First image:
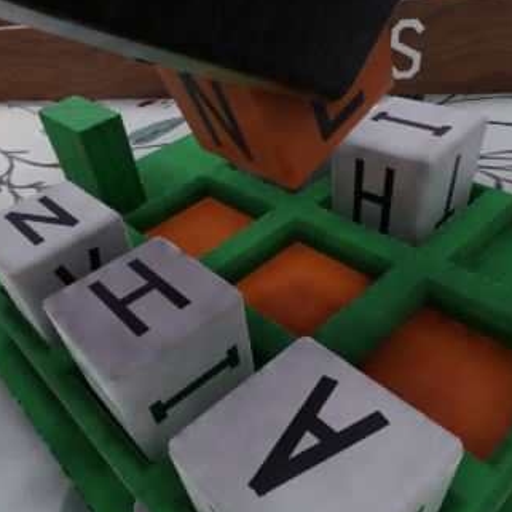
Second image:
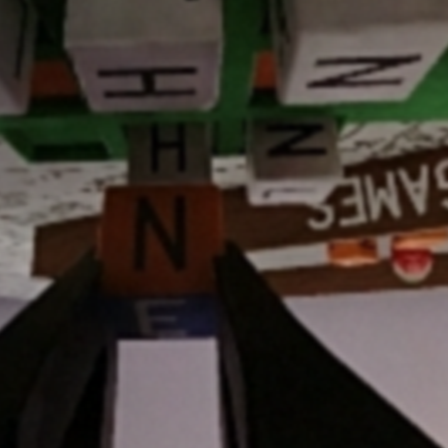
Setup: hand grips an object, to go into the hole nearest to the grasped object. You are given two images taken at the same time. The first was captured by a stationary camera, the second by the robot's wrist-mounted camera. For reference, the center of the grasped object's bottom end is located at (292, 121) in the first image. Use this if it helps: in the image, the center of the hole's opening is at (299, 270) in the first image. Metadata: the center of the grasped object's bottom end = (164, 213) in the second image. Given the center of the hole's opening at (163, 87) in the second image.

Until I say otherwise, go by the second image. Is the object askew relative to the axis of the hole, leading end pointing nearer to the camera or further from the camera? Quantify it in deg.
19° further
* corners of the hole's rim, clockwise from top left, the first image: (207, 276), (296, 217), (395, 263), (302, 339)
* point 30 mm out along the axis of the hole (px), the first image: (290, 94)
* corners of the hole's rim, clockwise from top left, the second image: (95, 60), (222, 55), (219, 110), (116, 114)
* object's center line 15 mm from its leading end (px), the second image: (163, 289)
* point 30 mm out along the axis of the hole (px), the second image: (164, 232)
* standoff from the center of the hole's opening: 26.3 mm
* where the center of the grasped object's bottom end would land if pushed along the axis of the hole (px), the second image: (163, 88)
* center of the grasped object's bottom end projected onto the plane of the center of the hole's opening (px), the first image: (299, 269)
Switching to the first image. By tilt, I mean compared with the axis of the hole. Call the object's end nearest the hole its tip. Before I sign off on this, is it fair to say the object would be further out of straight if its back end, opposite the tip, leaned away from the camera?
No
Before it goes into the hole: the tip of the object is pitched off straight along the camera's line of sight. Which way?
Away from the lens
